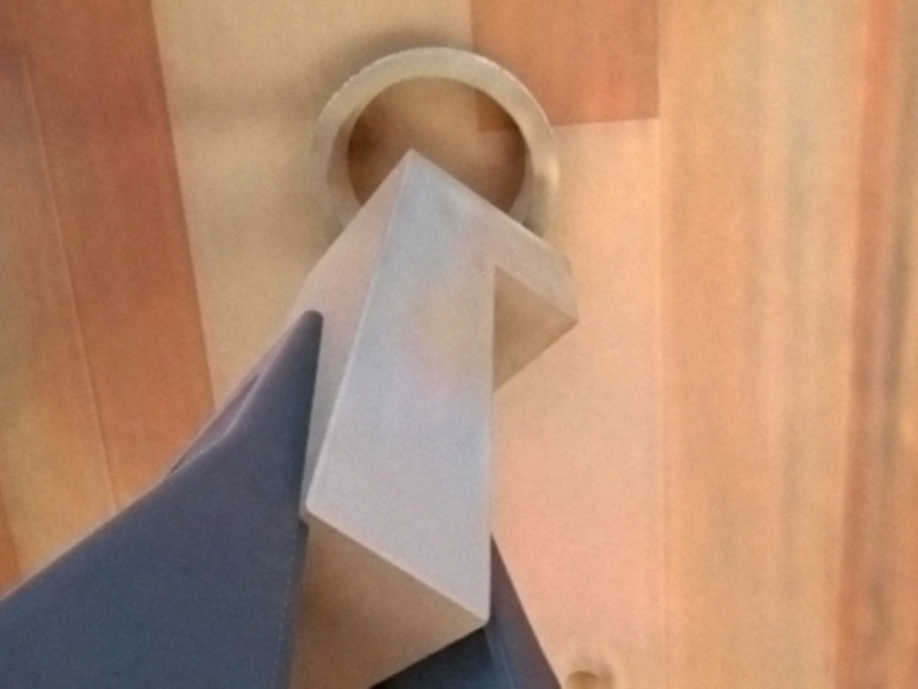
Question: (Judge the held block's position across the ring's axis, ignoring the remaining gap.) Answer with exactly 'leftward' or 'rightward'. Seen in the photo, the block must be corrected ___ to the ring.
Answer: leftward
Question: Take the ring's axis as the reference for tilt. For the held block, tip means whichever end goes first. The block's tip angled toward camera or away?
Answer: toward
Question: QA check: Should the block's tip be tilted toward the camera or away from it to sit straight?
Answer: The tip should be tilted 15° away from the camera.
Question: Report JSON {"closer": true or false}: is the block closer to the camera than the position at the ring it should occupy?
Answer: {"closer": false}
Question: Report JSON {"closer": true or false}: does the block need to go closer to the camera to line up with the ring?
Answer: {"closer": true}
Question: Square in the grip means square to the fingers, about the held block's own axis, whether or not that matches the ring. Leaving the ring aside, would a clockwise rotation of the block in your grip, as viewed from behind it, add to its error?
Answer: No
